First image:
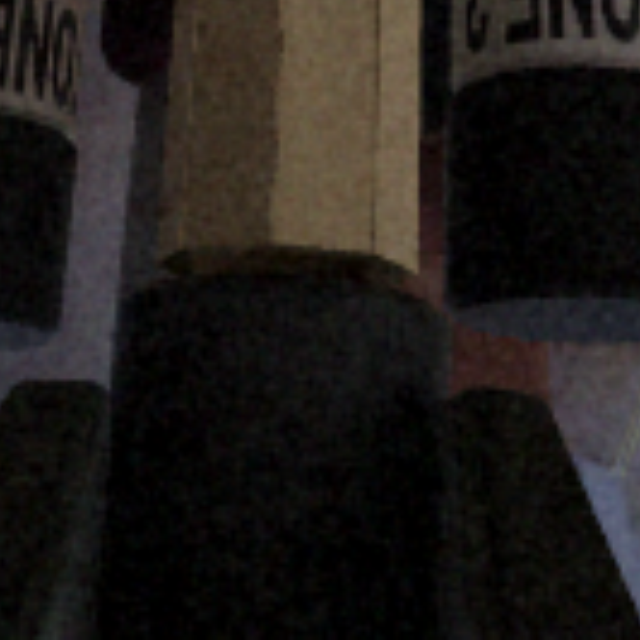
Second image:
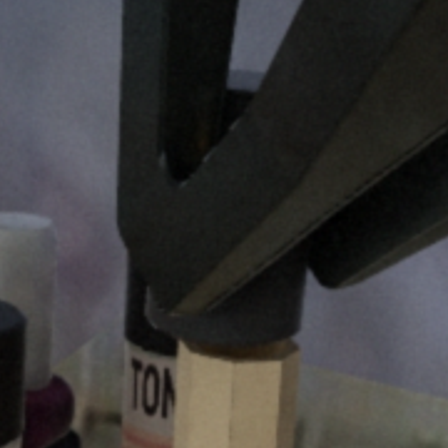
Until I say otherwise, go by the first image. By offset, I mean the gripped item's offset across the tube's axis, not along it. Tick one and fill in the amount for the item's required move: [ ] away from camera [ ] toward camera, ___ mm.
Toward camera, 3.6 mm

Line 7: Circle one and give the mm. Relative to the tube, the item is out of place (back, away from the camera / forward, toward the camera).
Back, away from the camera, 3.6 mm
